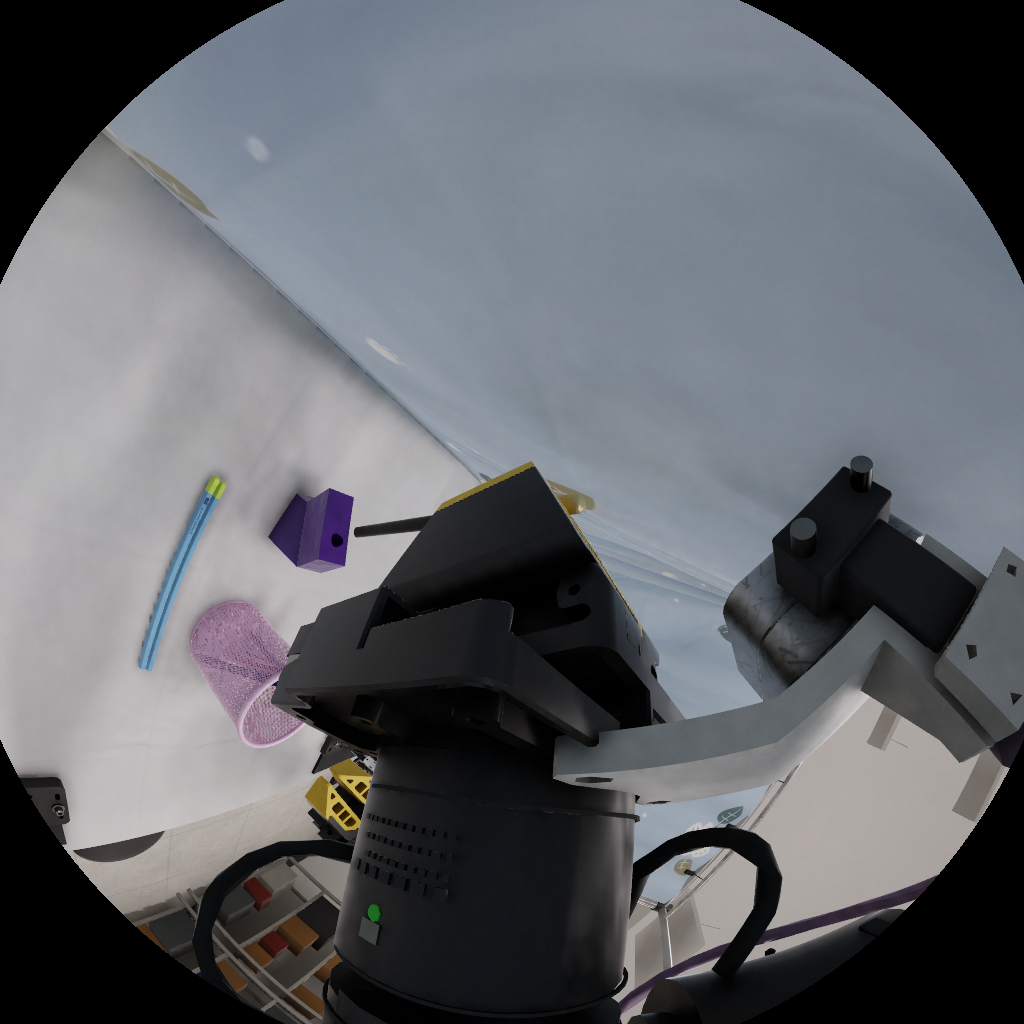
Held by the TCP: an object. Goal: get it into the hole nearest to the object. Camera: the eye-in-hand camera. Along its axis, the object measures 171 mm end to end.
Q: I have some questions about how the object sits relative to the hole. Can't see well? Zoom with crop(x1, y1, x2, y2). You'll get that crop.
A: crop(290, 480, 390, 580)
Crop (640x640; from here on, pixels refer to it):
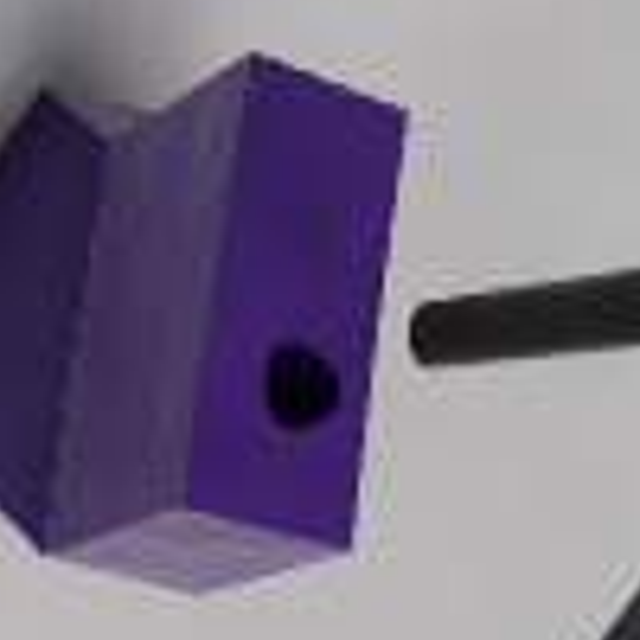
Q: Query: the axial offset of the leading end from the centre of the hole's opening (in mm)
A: 22.9
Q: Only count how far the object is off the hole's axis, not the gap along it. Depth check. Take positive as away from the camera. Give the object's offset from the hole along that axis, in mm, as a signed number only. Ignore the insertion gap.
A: +4.3
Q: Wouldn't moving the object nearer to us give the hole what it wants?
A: Yes
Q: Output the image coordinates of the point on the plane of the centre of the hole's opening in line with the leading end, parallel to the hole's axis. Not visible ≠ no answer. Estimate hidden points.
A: (332, 377)
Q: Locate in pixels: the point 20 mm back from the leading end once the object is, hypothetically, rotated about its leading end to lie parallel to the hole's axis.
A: (541, 294)
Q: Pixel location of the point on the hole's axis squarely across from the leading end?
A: (403, 344)
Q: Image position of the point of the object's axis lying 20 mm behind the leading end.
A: (521, 324)
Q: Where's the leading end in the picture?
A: (436, 335)
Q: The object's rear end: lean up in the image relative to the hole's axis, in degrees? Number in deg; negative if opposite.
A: -6
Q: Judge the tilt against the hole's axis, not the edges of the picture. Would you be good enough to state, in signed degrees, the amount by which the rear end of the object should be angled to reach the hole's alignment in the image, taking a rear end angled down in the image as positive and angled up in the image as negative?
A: -6°
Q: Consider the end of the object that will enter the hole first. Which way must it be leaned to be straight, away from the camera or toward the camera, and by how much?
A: Toward the camera, 10°
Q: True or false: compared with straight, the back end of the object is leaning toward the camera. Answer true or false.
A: true
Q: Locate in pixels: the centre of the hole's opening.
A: (300, 386)
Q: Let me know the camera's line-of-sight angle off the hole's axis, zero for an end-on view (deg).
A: 31
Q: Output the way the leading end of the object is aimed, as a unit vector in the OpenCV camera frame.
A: [-0.74, 0.10, 0.67]
